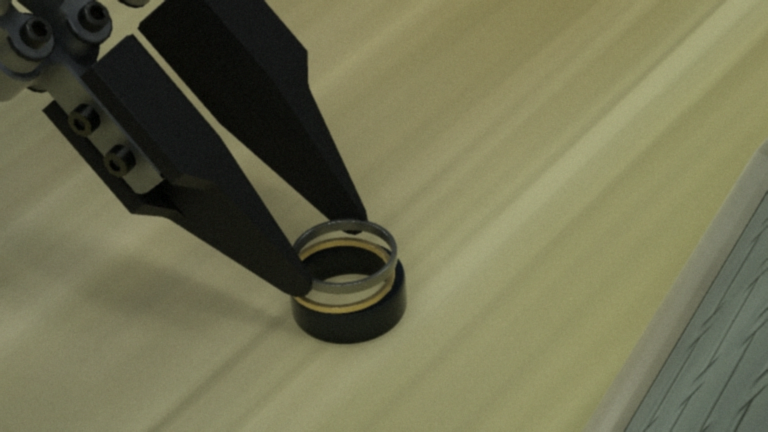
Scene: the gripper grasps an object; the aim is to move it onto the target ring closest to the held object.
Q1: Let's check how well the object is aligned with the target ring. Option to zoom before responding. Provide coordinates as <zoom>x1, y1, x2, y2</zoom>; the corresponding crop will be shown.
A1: <zoom>260, 180, 450, 370</zoom>
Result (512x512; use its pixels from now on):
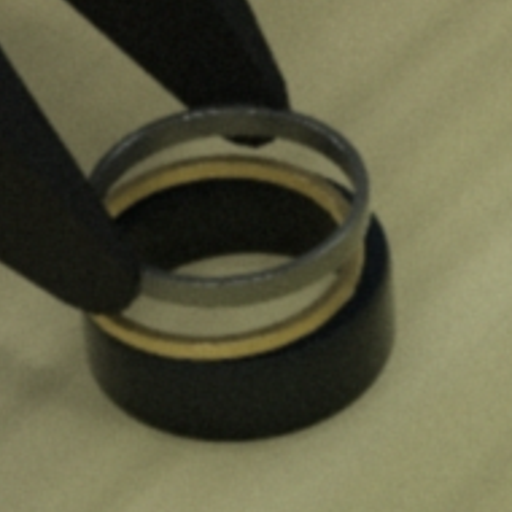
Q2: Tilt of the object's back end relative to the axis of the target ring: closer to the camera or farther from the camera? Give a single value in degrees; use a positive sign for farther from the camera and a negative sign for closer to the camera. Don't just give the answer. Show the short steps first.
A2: If it were straight, the object would be seen about 50° from end-on
It's seen about 51° from end-on
Its back end leans 51 - 50 = 1° farther from the camera, so its bottom points closer to the camera
Final answer: 1
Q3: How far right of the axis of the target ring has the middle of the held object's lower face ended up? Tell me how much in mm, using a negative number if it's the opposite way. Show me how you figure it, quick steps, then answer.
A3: Bottom at [227, 217], target ring at [216, 245]
Gap along the axis ≈ 2.8 mm
Pushed straight on, it lands at [230, 246]
Its miss has a component of 14.0 px right
Scale that way ≈ 13.71 px/mm
Offset = 14.0 / 13.71 = 1.0 mm
Final answer: 1.0
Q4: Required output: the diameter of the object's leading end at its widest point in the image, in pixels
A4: 288
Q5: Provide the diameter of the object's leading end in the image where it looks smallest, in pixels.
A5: 180
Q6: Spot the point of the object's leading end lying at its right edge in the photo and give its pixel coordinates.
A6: [371, 202]
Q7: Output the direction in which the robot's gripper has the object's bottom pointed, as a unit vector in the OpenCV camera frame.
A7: [0.07, 0.79, 0.61]
